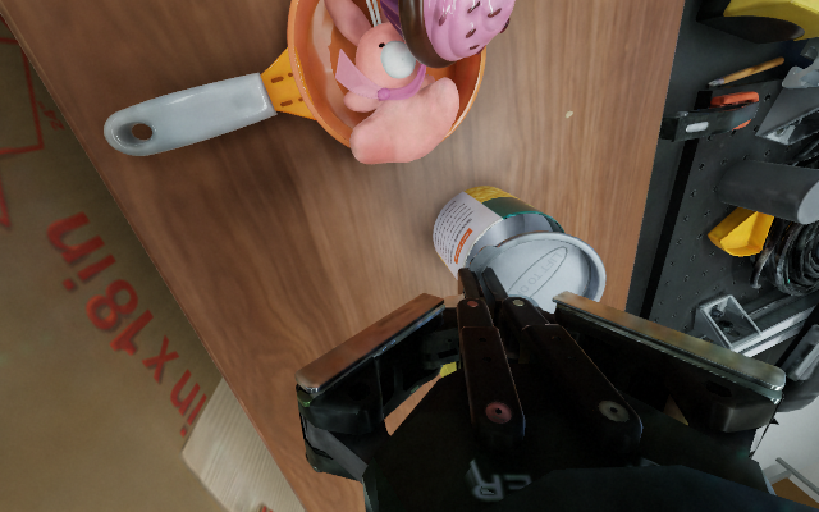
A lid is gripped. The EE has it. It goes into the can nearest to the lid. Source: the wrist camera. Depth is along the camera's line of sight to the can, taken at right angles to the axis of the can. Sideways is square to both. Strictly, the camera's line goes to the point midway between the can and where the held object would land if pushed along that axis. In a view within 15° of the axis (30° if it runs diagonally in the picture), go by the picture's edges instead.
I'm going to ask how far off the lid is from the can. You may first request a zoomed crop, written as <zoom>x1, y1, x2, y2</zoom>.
<zoom>410, 140, 610, 340</zoom>
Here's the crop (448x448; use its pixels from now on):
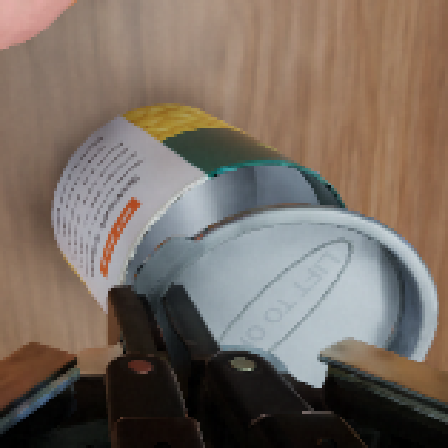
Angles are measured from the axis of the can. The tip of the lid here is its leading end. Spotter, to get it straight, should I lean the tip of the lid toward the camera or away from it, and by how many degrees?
Toward the camera, 11°
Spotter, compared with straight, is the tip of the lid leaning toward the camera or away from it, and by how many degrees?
Away from the camera, 11°
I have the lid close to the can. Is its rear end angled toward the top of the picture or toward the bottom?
Bottom
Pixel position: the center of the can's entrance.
(240, 282)
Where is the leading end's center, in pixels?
(271, 315)
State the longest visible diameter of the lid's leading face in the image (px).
267 px
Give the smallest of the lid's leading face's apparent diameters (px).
204 px
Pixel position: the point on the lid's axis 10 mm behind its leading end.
(281, 339)
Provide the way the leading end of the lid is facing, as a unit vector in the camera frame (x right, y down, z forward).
[0.08, -0.50, 0.86]
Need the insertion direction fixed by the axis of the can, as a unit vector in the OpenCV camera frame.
[-0.23, -0.43, 0.87]
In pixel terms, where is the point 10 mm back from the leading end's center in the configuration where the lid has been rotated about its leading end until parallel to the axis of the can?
(295, 336)
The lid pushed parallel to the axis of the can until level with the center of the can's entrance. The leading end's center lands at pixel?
(245, 291)
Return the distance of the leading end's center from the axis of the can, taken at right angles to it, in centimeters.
0.33 cm
